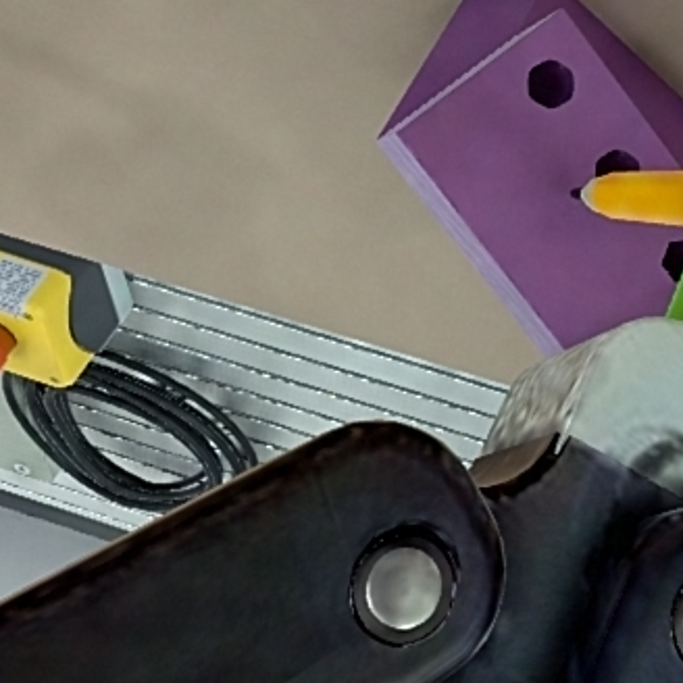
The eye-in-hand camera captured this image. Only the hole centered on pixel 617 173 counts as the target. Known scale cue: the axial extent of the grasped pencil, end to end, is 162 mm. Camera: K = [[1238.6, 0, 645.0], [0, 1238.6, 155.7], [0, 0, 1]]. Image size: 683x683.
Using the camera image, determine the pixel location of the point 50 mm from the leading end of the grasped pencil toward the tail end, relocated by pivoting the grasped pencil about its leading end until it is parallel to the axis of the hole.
(652, 197)
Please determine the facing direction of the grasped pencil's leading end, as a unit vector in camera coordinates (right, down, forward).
[-0.30, 0.02, 0.95]
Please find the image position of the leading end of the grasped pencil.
(573, 193)
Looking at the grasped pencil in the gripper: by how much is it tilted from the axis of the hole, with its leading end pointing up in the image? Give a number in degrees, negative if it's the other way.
0
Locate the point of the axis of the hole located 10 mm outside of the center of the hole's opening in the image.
(632, 173)
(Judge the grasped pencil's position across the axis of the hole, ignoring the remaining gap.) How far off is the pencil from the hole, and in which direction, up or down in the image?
3.6 mm down
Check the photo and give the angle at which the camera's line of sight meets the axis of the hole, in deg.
15°
